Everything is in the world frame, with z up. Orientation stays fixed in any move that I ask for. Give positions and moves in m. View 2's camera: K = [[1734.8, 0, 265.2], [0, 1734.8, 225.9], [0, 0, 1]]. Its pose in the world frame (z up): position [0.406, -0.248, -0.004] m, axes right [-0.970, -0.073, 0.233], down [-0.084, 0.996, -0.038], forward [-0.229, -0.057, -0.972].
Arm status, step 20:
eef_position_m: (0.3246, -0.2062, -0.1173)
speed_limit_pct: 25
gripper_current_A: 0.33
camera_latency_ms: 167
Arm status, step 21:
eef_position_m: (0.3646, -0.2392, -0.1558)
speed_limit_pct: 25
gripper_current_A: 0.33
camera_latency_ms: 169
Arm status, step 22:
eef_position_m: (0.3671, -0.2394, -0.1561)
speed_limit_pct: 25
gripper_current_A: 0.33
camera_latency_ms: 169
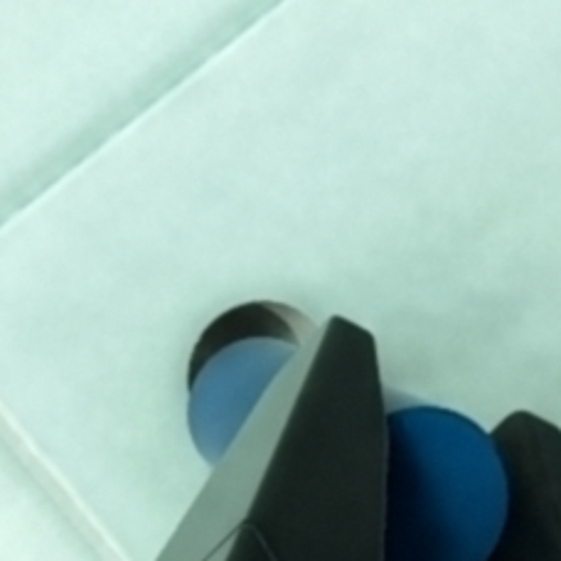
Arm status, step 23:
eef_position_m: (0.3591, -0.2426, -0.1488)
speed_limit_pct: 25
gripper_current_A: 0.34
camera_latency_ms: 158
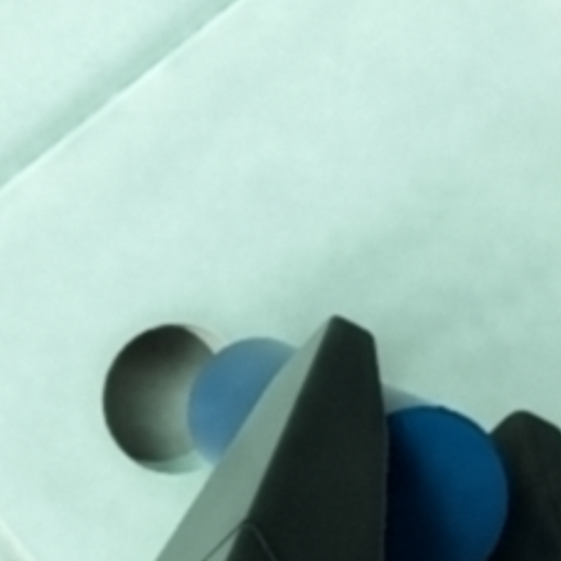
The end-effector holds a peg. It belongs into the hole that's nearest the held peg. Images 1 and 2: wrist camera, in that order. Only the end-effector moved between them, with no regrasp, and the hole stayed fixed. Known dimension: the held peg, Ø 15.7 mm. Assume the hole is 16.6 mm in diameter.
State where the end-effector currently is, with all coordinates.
(0.3591, -0.2426, -0.1488)
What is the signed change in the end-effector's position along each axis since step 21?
(-0.0055, -0.0034, 0.0070)
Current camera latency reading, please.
158 ms
